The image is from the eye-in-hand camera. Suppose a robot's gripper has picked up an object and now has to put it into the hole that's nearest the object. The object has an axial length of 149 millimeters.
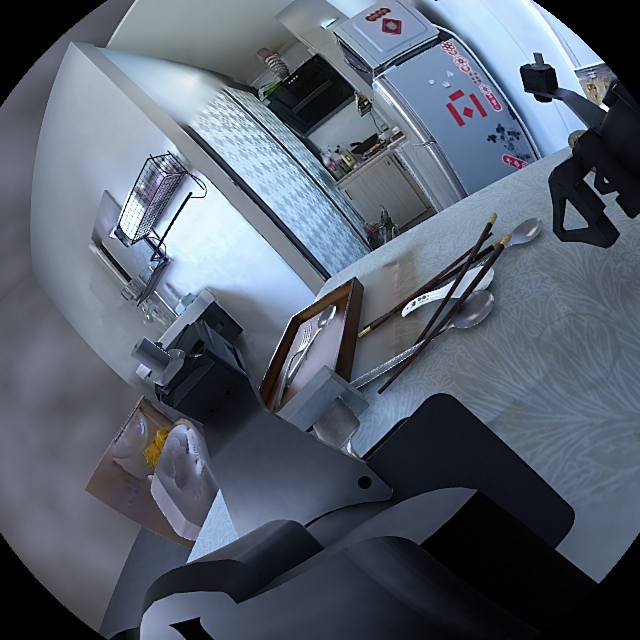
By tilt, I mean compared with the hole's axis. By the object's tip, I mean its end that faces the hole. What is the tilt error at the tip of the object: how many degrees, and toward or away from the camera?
3° away from the camera
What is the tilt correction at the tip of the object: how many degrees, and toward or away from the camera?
3° toward the camera
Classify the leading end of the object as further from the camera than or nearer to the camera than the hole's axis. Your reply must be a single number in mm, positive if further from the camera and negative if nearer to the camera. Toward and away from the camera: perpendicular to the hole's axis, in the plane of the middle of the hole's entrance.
-13.5
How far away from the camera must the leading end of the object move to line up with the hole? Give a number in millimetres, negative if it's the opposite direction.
13.5
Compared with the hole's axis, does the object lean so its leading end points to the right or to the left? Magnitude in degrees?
left, 8 degrees
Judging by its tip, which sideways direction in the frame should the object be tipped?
Right
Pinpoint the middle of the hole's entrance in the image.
(320, 420)
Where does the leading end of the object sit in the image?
(325, 411)
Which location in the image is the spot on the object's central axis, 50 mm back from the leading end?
(347, 441)
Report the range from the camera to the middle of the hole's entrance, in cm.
26.6 cm
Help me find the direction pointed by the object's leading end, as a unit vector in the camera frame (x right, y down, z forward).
[-0.33, -0.19, 0.93]
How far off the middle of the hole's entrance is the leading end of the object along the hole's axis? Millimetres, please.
5.6 mm
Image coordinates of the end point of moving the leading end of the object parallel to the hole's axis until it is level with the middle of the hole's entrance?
(324, 407)
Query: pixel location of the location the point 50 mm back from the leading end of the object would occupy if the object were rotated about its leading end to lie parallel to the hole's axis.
(340, 446)
